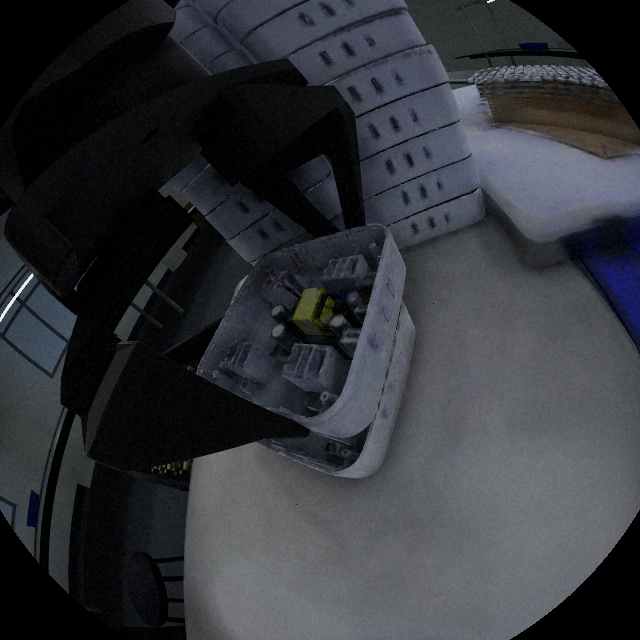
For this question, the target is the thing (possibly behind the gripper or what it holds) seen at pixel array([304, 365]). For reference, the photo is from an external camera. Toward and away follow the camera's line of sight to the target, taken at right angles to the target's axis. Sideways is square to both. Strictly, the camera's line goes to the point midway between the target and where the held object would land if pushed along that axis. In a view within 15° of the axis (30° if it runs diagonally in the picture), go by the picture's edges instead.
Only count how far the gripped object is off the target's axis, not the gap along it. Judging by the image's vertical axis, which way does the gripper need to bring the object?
Down
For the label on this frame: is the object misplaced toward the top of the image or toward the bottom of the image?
Top
